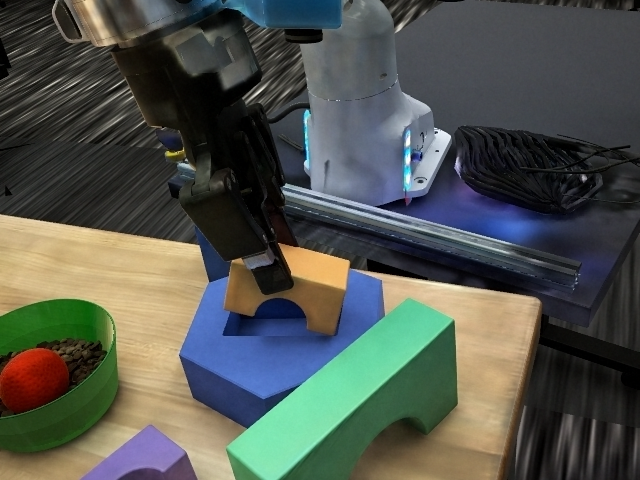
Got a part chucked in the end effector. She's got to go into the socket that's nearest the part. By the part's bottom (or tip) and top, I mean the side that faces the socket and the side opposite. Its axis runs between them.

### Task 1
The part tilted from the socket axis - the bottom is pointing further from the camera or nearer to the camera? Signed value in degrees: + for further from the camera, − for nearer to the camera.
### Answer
-1

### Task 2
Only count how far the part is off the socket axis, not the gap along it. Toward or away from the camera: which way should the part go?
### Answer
Away from the camera

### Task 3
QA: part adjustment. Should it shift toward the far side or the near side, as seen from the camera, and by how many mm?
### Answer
Far side, 9.3 mm

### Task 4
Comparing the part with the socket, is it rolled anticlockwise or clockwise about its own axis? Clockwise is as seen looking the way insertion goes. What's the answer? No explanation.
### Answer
anticlockwise

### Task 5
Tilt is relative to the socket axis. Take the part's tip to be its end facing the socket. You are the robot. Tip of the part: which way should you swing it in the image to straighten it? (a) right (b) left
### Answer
a

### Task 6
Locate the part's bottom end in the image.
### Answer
(282, 307)

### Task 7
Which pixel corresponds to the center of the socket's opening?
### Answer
(284, 315)

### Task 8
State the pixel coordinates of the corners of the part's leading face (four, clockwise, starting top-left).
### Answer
(233, 280), (337, 305), (334, 337), (222, 310)

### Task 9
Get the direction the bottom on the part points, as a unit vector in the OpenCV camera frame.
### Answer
[-0.23, 0.84, 0.49]

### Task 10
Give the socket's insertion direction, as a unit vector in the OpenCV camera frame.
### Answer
[0.12, 0.82, 0.56]

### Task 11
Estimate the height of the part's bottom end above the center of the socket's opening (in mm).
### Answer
14.5

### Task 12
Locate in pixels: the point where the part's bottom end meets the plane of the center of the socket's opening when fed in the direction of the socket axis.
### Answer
(285, 323)

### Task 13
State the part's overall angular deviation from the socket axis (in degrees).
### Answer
21
